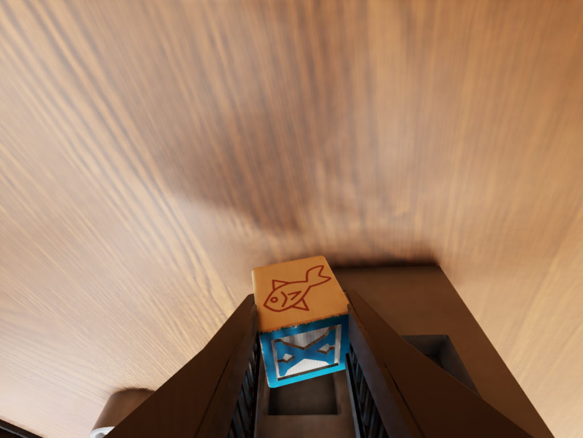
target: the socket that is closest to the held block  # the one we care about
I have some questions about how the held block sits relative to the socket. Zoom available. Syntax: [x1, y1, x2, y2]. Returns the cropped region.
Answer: [210, 228, 420, 438]
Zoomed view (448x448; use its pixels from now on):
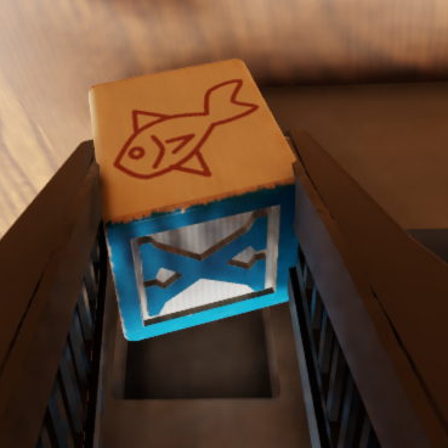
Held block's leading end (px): (192, 241)
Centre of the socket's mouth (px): (193, 306)
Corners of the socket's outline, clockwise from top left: (124, 235), (260, 232), (281, 397), (110, 399)
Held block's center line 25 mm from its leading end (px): (186, 146)
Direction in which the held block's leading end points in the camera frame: [0.06, 0.87, 0.49]
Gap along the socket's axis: 0.0203 m
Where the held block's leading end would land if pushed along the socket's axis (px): (196, 295)
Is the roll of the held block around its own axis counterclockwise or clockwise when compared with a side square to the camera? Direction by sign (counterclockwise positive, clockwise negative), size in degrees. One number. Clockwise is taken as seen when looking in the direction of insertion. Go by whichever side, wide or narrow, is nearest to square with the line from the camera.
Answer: 11
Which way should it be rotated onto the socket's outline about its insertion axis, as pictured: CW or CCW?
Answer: CW
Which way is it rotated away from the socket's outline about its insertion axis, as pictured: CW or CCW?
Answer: CCW
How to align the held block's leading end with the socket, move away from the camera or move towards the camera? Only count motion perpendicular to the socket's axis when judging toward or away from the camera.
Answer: Towards
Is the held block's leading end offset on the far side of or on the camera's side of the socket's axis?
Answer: Far side
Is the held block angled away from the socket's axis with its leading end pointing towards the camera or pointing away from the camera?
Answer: Towards
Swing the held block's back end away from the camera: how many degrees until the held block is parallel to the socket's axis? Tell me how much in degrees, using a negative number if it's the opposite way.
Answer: -5
